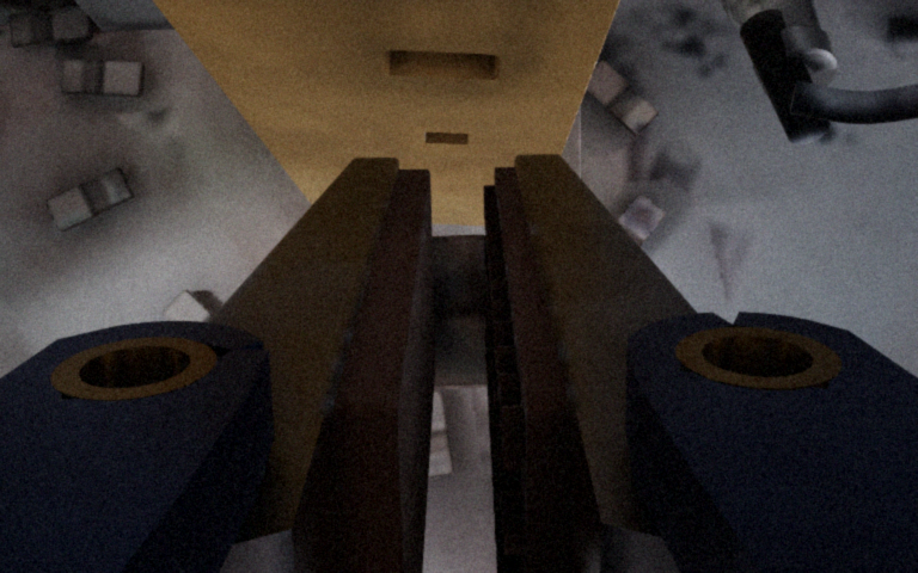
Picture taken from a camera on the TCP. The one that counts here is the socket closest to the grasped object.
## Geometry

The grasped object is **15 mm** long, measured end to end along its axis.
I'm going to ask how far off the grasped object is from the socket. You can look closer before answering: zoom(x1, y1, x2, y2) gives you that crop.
zoom(210, 0, 740, 530)
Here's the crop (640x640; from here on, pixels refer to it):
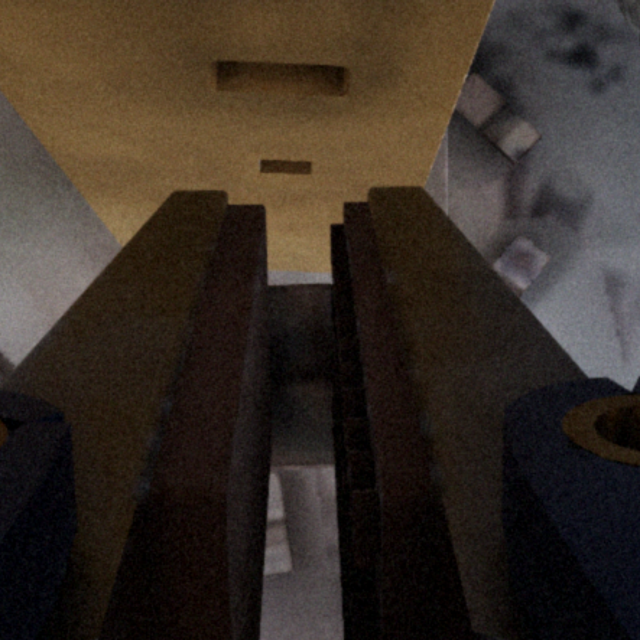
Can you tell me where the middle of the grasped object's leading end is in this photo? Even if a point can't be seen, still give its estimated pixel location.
(296, 285)
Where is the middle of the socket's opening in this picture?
(278, 78)
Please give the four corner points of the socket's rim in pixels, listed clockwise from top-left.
(200, 59), (354, 66), (351, 96), (208, 90)
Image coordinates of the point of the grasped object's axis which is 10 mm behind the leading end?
(301, 403)
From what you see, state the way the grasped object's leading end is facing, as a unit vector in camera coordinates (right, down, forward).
[-0.04, -0.99, 0.13]
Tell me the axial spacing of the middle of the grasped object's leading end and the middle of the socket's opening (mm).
17.0
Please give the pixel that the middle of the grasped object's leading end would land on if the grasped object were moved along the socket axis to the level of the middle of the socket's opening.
(305, 91)
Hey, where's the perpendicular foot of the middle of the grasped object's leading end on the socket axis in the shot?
(268, 278)
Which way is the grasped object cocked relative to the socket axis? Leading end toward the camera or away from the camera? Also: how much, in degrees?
1° away
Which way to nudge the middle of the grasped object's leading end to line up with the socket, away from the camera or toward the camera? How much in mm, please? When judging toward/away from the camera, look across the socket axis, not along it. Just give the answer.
2.9 mm toward
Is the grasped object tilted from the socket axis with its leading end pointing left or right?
left
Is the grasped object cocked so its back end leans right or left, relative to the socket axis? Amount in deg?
5° right
